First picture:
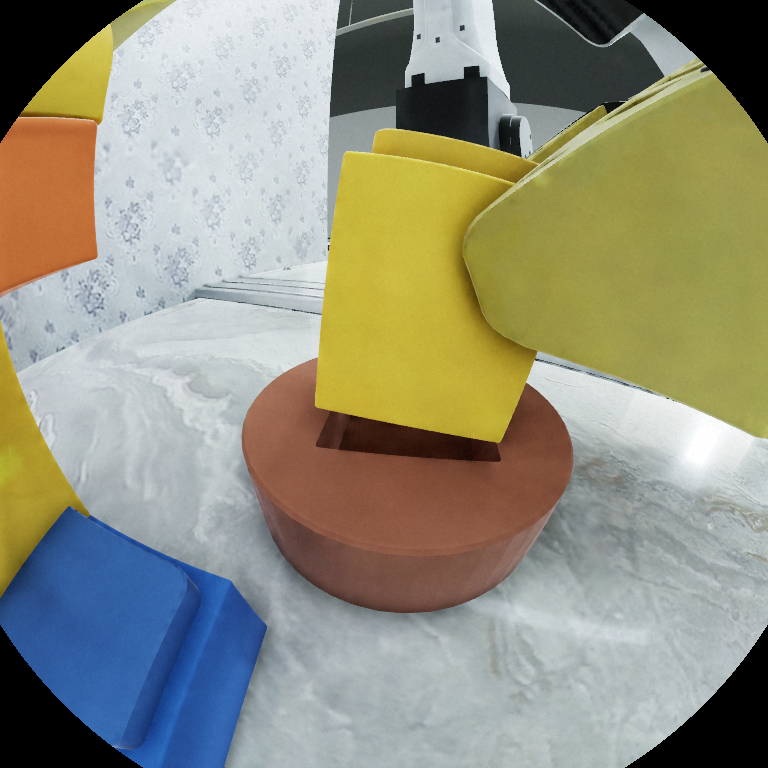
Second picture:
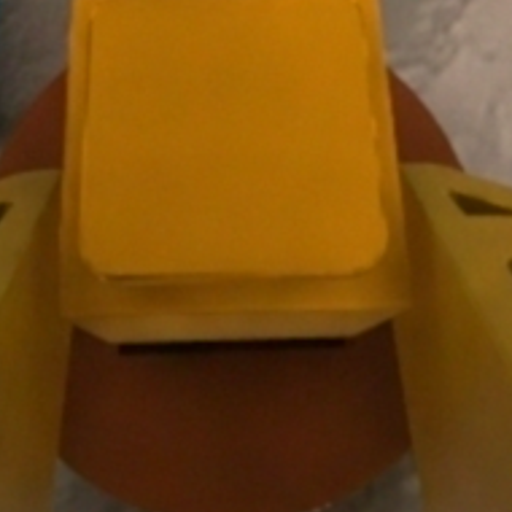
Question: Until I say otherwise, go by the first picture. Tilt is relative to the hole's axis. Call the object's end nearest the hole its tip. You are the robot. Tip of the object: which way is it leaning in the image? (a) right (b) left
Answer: b
